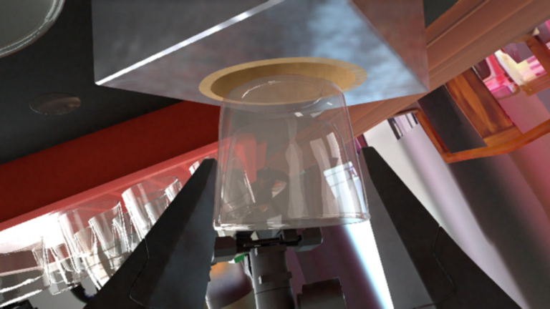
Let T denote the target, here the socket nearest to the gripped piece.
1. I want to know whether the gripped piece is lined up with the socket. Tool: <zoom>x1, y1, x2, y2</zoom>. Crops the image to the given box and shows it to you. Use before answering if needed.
<zoom>160, 10, 440, 290</zoom>
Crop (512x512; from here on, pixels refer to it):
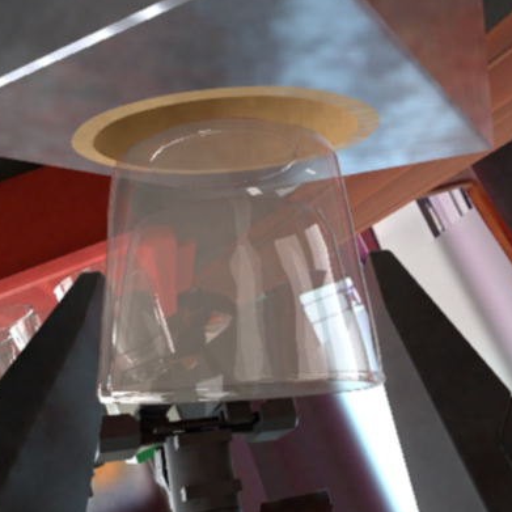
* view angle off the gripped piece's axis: 68°
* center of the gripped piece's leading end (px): (226, 158)

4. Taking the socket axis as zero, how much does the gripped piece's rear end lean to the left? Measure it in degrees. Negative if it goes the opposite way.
0
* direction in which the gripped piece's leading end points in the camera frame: [-0.04, -0.98, 0.19]
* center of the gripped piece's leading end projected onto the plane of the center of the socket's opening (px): (225, 138)
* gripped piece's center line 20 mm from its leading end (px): (231, 251)

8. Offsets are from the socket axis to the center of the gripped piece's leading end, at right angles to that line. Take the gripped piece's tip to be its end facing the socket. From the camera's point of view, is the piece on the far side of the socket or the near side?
The near side

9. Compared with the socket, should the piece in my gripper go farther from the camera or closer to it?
It should go farther from the camera.

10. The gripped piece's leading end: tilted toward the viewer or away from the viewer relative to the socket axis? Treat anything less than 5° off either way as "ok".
away

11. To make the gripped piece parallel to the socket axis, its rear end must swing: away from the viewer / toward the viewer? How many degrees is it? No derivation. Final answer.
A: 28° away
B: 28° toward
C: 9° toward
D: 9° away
D
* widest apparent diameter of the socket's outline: 266 px
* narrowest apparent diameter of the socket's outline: 72 px
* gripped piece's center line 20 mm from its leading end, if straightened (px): (232, 253)
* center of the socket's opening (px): (224, 142)
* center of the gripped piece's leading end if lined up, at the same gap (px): (226, 161)
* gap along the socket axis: 4 mm
